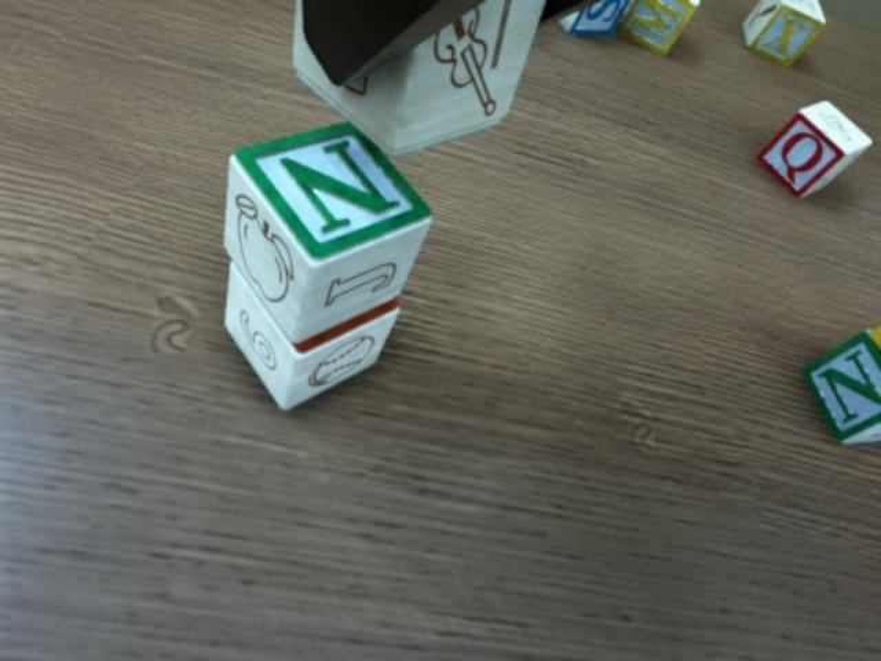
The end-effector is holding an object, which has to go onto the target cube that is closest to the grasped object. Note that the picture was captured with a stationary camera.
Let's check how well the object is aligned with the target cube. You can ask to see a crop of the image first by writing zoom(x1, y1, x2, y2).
zoom(110, 0, 600, 490)
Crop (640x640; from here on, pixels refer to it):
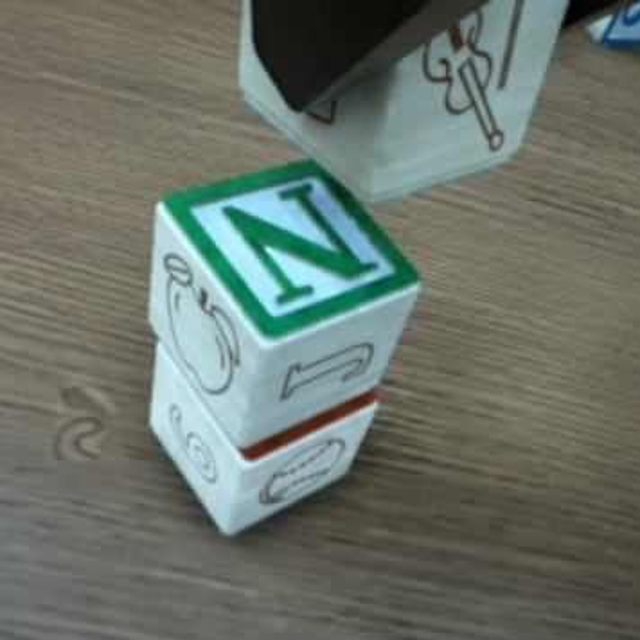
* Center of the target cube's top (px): (295, 238)
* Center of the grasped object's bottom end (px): (379, 129)
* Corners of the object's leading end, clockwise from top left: (237, 95), (389, 66), (515, 160), (367, 208)
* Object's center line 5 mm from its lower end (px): (385, 96)
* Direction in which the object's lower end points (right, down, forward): [-0.23, 0.65, 0.73]
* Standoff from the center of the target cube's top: 15.1 mm
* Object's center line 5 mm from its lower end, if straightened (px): (388, 99)
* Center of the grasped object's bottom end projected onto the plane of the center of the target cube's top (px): (354, 206)

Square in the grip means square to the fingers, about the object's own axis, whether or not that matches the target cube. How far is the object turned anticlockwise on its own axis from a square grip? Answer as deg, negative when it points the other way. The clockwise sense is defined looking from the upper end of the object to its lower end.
-1

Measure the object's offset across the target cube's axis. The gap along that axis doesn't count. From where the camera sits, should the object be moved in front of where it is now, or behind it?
in front

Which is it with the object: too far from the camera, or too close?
Too far from the camera, 11.2 mm.

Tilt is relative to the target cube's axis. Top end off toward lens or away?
away

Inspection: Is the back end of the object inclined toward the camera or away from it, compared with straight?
The back end is inclined 7° away from the camera.
